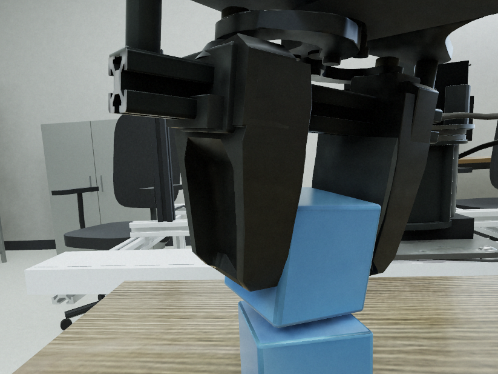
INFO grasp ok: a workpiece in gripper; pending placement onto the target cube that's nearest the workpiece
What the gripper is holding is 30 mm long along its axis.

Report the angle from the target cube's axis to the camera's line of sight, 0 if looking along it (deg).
66.9

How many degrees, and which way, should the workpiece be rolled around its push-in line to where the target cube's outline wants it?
19.7° clockwise.

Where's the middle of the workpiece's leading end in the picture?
x=290, y=297

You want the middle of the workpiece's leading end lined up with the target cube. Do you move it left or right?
Right

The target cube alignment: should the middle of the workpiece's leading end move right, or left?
Right

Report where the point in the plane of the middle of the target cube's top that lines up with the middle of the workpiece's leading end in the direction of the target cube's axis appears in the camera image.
x=290, y=311

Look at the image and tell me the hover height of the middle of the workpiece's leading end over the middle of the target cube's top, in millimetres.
4.1

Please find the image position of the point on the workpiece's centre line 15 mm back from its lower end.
x=296, y=247

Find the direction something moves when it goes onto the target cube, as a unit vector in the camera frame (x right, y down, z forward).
[0.05, 0.99, 0.15]

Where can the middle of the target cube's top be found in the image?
x=297, y=314

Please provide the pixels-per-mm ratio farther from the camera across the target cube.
1.4

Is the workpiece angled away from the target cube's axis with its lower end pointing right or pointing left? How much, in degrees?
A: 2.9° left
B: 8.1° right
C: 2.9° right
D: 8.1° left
D

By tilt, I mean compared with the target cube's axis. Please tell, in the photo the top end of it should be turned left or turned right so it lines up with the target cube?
left

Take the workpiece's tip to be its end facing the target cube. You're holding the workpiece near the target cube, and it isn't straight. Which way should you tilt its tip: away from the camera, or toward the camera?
toward

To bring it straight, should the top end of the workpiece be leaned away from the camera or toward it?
Lean it 3.1 degrees away from the camera.
